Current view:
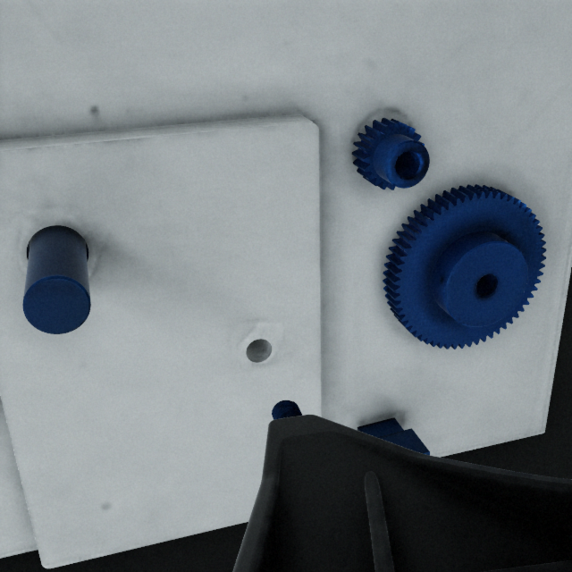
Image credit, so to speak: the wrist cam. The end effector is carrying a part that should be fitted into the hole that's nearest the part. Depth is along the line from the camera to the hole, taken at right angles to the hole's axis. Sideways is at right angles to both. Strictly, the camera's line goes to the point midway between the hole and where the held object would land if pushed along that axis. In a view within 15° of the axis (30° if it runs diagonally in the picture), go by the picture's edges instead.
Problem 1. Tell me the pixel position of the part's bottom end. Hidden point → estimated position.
(285, 411)
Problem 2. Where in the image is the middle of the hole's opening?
(259, 351)
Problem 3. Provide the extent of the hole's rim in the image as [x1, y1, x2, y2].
[246, 339, 271, 362]
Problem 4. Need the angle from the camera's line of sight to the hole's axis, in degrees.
33°
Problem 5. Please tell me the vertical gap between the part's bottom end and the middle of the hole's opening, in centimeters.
3.87 cm
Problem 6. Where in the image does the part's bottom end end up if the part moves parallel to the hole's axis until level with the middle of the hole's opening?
(253, 348)
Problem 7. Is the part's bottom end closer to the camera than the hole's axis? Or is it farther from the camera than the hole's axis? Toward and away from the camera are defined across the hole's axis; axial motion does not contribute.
Closer
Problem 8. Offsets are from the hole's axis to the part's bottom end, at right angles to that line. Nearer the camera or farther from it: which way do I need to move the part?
Farther from it.
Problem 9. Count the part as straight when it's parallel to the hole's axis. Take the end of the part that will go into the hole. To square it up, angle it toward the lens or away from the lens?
Toward the lens
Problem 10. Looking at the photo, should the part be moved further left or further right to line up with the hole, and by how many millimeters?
Further right, 1.4 mm
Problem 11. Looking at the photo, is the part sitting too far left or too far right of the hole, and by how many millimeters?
Too far left, 1.4 mm
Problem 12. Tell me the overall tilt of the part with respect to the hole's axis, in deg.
9°
